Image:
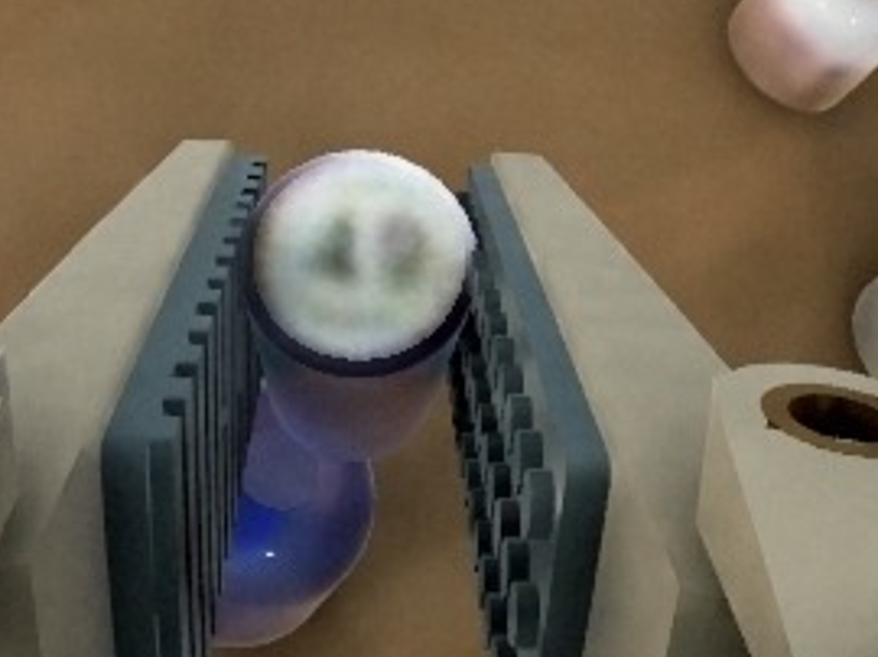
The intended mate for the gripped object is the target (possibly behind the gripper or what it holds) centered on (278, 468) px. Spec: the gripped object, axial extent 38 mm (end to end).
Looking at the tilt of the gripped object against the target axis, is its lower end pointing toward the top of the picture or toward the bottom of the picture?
up
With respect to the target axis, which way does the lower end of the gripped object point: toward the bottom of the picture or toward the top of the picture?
up
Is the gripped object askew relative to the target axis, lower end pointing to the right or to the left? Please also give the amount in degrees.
15° right
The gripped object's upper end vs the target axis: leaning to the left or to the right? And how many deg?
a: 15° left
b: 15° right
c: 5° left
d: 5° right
a
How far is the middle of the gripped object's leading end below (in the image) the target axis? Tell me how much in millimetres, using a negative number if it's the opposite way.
-0.4
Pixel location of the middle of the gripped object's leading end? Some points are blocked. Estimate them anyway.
(351, 379)
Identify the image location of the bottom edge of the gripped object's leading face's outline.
(350, 463)
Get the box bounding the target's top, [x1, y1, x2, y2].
[201, 397, 352, 543]
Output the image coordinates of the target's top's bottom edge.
(275, 542)
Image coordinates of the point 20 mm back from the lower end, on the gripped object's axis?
(354, 325)
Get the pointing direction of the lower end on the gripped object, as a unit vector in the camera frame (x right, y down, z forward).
[-0.05, 0.13, 0.99]
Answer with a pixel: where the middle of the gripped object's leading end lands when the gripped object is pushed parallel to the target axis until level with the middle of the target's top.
(292, 467)
